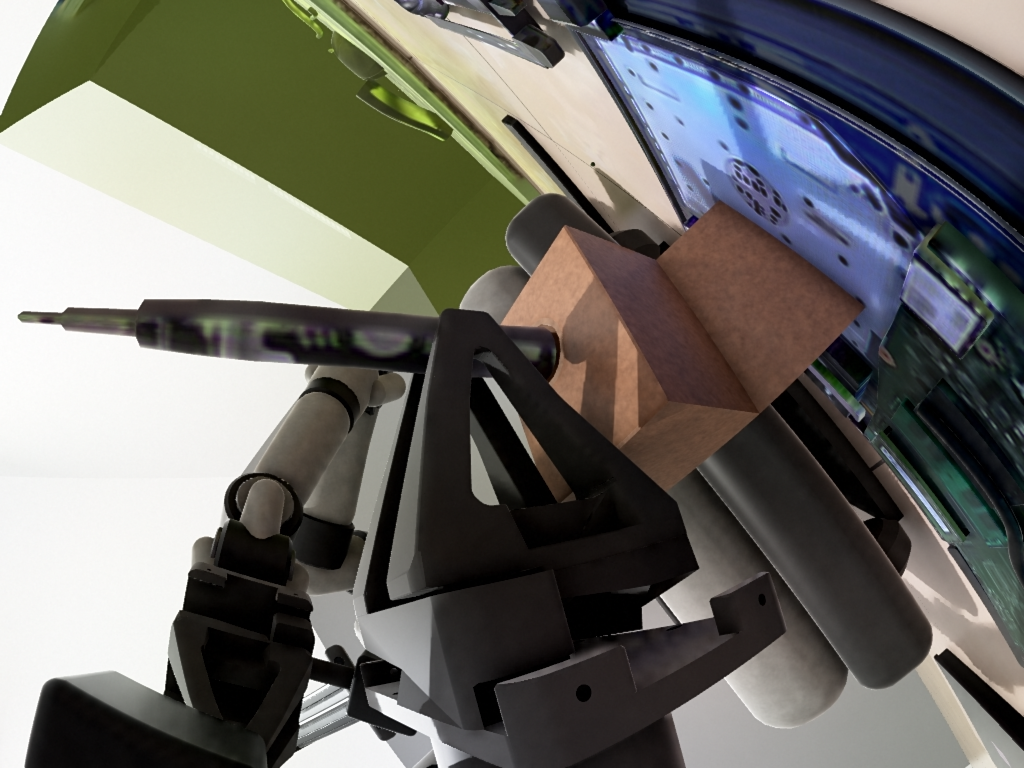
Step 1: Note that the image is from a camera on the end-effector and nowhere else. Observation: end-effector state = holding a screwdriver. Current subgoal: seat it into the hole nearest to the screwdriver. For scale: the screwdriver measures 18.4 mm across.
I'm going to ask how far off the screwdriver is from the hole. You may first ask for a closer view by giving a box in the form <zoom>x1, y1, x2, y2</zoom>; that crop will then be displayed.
<zoom>350, 210, 690, 550</zoom>
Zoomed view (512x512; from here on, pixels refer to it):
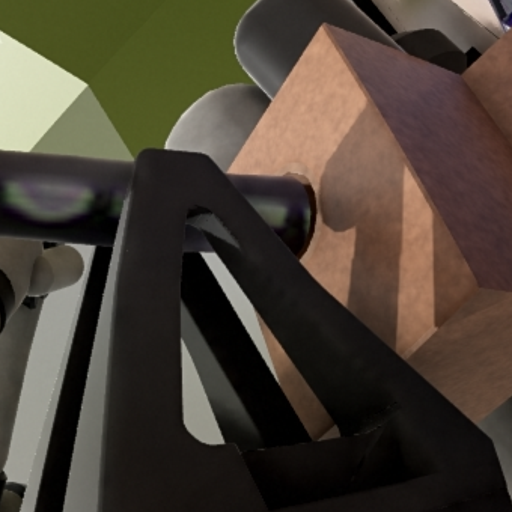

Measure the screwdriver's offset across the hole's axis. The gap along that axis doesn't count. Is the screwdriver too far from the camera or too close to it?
Too close to the camera, by 13.5 mm.

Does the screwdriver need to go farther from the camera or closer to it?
Farther from the camera, by 13.5 mm.

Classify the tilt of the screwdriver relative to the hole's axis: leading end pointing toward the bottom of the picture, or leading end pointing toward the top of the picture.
Up

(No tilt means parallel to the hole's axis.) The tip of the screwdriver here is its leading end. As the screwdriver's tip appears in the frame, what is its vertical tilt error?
Tip tilted up

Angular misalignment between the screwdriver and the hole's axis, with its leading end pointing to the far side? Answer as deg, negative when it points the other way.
0.8

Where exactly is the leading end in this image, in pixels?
[290, 219]

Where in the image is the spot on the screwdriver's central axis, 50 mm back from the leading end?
[64, 199]

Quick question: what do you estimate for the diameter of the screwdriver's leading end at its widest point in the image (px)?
85 px

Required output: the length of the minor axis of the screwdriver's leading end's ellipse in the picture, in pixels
49 px

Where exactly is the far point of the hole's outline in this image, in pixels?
[260, 215]

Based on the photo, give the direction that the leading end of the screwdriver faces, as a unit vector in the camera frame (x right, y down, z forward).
[0.85, 0.05, 0.53]

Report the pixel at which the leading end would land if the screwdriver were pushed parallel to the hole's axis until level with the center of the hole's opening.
[320, 225]
